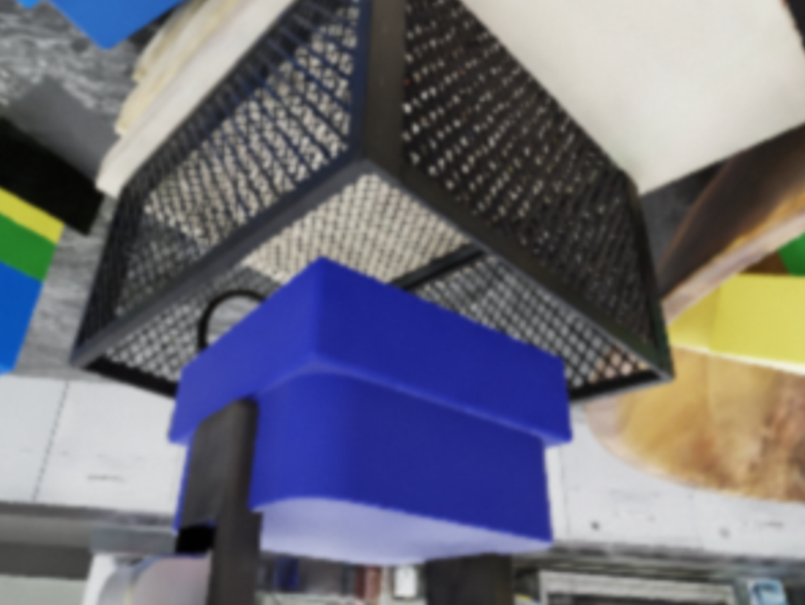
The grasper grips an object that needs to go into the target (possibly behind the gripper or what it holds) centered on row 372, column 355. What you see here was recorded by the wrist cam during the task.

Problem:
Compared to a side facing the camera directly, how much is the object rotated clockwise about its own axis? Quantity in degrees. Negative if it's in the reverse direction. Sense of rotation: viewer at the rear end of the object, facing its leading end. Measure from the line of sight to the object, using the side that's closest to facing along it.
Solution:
35.1

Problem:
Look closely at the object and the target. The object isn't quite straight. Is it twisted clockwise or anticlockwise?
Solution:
anticlockwise

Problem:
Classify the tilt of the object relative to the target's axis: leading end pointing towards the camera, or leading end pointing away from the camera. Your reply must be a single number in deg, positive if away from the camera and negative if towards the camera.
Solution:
-0.2

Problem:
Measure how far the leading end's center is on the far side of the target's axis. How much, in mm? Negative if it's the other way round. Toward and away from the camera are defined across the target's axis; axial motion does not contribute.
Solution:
-6

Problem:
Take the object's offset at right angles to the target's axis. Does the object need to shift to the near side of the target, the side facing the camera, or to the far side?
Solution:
far

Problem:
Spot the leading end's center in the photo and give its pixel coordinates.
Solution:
[361, 364]

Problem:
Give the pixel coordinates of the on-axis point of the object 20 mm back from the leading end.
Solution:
[357, 448]

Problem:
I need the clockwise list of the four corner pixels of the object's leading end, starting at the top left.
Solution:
[179, 369], [319, 253], [566, 359], [385, 427]

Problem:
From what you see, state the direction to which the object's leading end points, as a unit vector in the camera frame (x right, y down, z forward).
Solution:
[0.05, -0.88, 0.46]

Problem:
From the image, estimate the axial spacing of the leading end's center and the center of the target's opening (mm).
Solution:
1

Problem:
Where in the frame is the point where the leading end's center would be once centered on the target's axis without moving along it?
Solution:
[355, 374]

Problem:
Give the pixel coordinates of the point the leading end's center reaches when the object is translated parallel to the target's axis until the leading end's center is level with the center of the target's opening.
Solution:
[361, 361]
